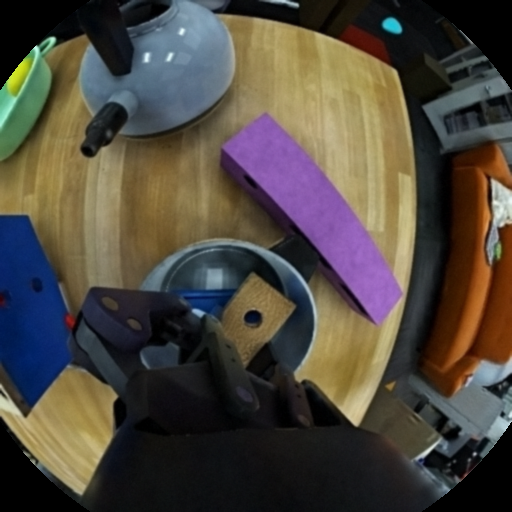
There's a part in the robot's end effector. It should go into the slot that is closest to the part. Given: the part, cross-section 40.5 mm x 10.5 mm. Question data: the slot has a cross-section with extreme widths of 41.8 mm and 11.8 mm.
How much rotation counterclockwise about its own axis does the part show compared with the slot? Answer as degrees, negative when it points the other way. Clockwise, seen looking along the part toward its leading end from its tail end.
10

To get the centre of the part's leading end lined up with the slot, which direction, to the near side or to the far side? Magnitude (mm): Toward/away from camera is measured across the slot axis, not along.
Can't tell exactly from this view: probably between 5 mm to the near side and 9 mm to the far side. A closer look or another angle would help.

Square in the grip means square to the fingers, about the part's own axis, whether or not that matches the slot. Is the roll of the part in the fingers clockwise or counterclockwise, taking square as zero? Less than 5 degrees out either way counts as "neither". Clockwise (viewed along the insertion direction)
neither

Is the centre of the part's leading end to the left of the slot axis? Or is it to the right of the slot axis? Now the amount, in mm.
0 mm

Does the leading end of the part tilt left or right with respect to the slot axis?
Left

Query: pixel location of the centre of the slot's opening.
(312, 248)

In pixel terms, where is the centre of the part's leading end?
(274, 288)

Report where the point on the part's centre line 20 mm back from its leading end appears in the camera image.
(257, 310)

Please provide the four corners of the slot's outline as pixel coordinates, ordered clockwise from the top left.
(291, 228), (297, 228), (331, 268), (324, 265)

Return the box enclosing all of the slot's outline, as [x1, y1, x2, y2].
[291, 228, 331, 268]

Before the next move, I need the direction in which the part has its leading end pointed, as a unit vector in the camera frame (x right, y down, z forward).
[0.61, -0.79, 0.06]

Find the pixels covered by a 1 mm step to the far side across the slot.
0.3

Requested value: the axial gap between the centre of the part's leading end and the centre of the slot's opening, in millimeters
41 mm

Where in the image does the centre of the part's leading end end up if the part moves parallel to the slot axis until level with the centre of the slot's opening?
(313, 247)
